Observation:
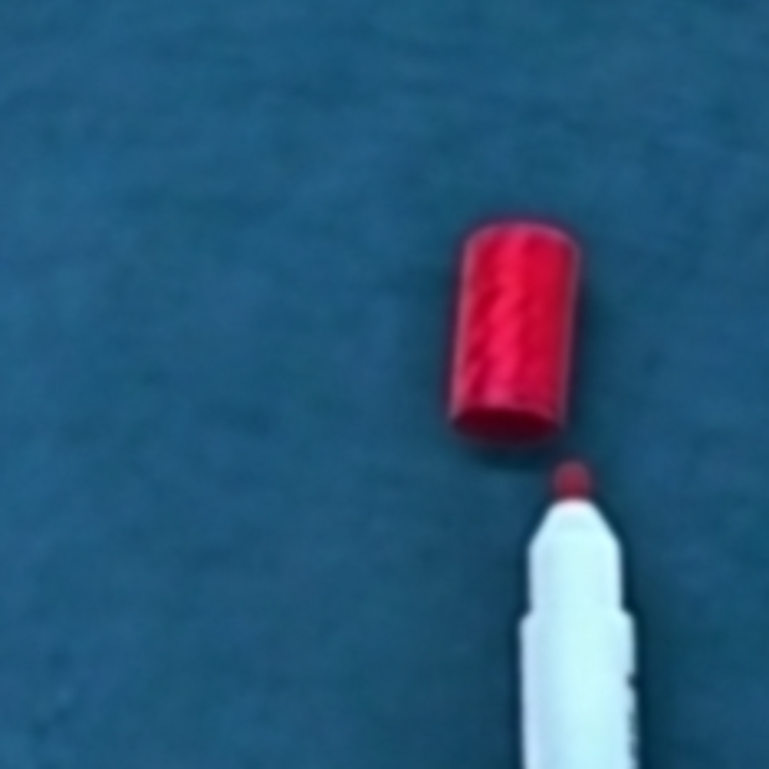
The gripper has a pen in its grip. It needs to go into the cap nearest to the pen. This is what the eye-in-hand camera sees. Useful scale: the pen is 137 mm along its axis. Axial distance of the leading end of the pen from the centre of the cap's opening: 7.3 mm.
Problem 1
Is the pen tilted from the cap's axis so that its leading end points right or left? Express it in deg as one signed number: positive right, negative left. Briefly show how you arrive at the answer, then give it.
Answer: Leading end at (571, 466)
30 mm back along its center line: (577, 664)
If it were straight, that would be at (557, 672)
The difference has a component of 18.8 px right
At about 7.59 px/mm, that's 18.8 / 7.59 = 2.5 mm
Its rear end leans asin(2.5 / 30) = 5° that way, so its leading end points left
So: -5
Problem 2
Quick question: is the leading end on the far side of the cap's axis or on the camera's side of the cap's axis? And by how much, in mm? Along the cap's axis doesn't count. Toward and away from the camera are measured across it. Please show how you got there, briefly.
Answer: Leading end at (571, 466), cap at (506, 428)
Gap along the axis ≈ 7.3 mm
Pushed straight in, it lands at (575, 419)
Its miss has a component of 13.0 px towards the camera
Scale that way ≈ 2.42 px/mm
Offset = 13.0 / 2.42 = 5.4 mm
So: 5.4 mm to the camera's side
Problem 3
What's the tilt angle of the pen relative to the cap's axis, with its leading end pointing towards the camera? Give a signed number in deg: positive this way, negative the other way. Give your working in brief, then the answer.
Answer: If it were straight, the pen would be seen about 71° from end-on
It's seen about 62° from end-on
Its rear end leans 71 - 62 = 9° towards the camera, so its leading end points away from the camera
So: -9
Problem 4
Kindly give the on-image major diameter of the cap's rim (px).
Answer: 97
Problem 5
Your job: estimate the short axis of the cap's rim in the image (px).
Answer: 32
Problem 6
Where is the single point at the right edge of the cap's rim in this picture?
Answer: (555, 431)
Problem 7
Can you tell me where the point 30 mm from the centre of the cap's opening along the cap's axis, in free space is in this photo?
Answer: (491, 624)
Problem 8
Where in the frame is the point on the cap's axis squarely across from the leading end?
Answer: (502, 474)
